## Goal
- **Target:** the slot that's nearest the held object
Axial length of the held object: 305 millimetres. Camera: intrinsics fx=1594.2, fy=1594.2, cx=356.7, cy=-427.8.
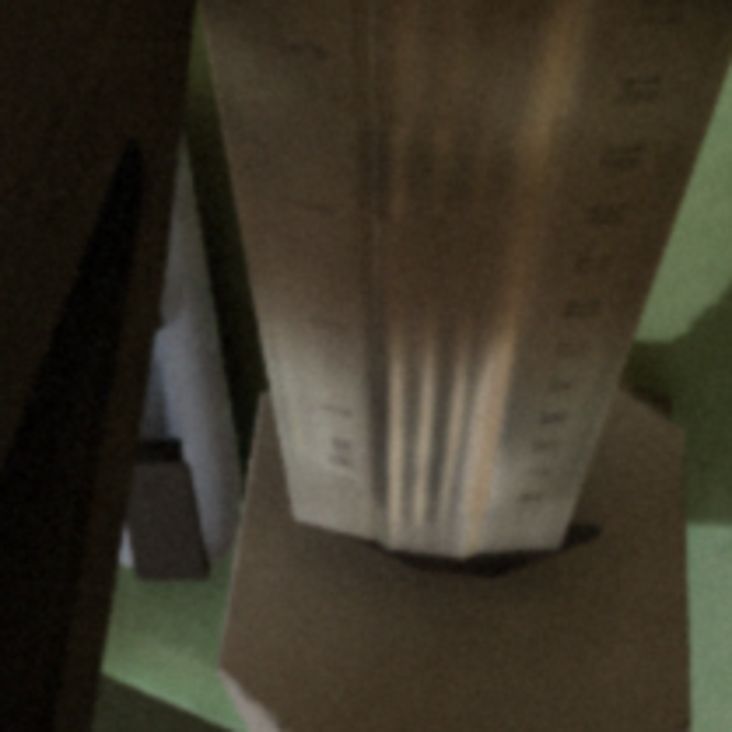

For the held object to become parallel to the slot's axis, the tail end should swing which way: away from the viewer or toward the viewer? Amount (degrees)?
Away, 8°
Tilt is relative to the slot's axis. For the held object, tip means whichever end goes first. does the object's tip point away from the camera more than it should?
yes
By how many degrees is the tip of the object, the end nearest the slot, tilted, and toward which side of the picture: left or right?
4° to the left
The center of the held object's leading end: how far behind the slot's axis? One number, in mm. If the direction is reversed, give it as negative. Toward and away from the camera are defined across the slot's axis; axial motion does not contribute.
-4.0
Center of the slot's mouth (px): (457, 543)
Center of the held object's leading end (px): (425, 539)
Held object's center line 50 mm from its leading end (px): (434, 420)
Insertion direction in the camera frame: [0.12, 0.76, 0.64]
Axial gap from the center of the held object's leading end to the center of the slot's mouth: 16.0 mm
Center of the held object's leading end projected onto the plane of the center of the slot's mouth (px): (437, 586)
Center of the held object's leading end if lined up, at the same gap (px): (447, 495)
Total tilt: 9°
